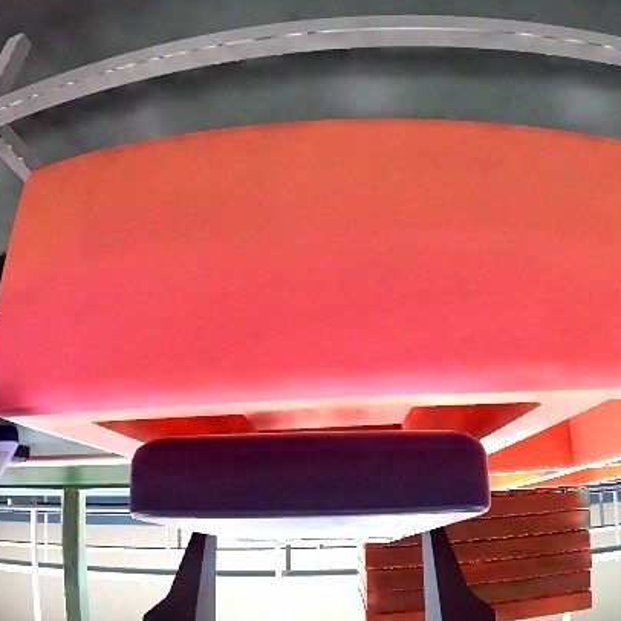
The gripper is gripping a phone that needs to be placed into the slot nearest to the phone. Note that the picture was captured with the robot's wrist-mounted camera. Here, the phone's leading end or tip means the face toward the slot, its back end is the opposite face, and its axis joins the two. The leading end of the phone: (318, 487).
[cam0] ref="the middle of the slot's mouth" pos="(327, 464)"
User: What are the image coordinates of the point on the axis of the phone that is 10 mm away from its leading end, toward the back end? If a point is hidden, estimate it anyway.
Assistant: (319, 524)
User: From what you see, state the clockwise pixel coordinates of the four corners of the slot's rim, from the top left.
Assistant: (91, 420), (546, 400), (410, 478), (253, 484)
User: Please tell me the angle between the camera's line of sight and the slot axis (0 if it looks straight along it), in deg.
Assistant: 84
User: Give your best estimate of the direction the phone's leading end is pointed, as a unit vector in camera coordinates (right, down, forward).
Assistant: [-0.02, -0.97, 0.25]
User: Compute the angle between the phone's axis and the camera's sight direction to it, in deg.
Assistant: 82
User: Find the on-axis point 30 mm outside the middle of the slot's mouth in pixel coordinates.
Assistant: (331, 575)
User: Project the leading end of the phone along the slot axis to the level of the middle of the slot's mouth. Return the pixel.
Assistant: (317, 464)
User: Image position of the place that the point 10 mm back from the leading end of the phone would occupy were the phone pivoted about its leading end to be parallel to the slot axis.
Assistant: (319, 524)
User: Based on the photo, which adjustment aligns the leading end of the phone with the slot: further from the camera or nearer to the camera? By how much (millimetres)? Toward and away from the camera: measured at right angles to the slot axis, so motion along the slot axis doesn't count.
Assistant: Can't tell exactly from this view: somewhere between 15.0 mm nearer and 2.0 mm further. I'd look again from closer, or from another side.
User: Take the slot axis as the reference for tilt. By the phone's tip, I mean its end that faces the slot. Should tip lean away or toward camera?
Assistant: toward
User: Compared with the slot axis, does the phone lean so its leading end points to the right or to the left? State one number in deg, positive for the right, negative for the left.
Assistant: 1
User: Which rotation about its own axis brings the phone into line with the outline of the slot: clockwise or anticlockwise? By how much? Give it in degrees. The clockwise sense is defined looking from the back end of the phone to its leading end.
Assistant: 1° anticlockwise
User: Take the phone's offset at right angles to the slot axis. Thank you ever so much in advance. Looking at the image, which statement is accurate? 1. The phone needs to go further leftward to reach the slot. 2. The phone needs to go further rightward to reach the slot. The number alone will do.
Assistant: 2
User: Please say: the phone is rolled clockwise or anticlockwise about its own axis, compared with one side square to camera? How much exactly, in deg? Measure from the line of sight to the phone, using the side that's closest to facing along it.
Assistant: 2° anticlockwise
